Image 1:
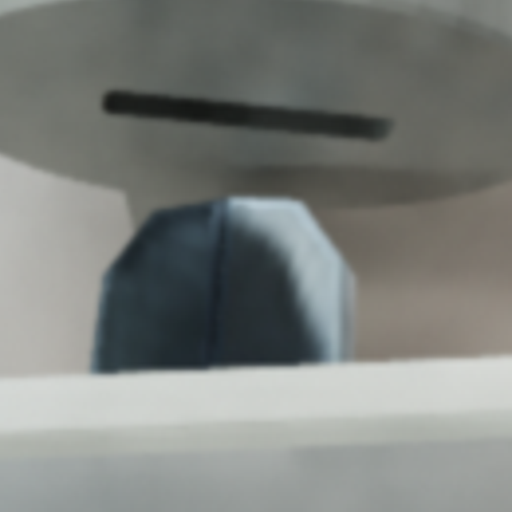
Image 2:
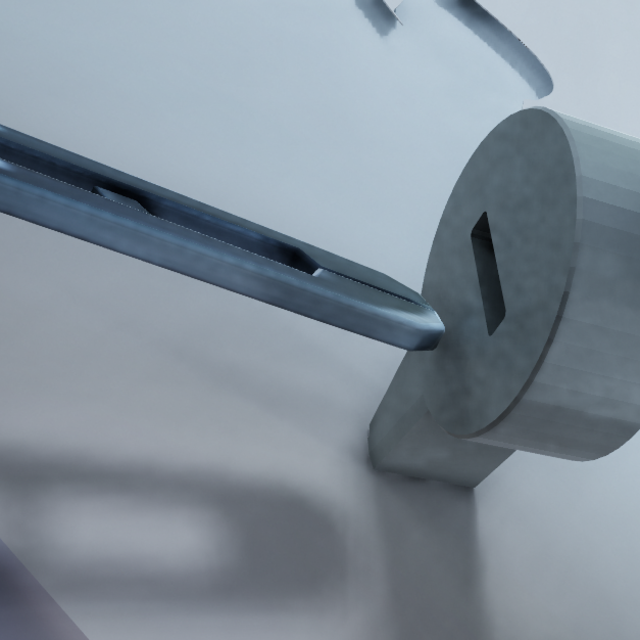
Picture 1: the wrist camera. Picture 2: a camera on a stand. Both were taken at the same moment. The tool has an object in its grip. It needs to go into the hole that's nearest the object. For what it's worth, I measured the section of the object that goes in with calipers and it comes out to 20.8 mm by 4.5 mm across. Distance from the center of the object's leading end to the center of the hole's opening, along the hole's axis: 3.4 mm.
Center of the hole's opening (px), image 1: (247, 116)
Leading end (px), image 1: (232, 205)
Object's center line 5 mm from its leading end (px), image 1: (228, 263)
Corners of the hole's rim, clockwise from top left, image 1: (105, 89), (398, 119), (384, 141), (101, 112)
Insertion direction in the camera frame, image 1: [0.07, -0.98, 0.16]
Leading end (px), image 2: (431, 323)
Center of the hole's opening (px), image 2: (487, 271)
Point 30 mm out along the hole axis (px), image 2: (294, 221)
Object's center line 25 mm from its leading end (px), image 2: (285, 270)
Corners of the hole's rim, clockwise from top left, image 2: (485, 208), (506, 314), (489, 339), (470, 232)
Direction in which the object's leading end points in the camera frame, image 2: [0.84, 0.28, 0.47]
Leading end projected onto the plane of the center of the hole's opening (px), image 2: (450, 328)
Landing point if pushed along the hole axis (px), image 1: (235, 165)
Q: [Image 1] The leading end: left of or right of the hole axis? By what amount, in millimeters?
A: 0.7 mm left
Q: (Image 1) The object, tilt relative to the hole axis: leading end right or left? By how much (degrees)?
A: 0 deg
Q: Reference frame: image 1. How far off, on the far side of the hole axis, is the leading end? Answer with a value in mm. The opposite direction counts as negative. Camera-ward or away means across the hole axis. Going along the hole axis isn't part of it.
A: +12.4
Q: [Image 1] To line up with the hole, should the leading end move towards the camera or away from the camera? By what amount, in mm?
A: 12.4 mm towards
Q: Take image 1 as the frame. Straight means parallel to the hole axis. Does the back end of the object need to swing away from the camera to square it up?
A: Yes
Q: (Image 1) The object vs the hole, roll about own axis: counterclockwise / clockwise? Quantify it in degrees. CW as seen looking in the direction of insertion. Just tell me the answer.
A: 25 deg counterclockwise
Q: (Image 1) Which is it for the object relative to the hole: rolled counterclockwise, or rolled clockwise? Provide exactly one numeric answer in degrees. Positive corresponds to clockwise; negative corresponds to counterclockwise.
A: -25
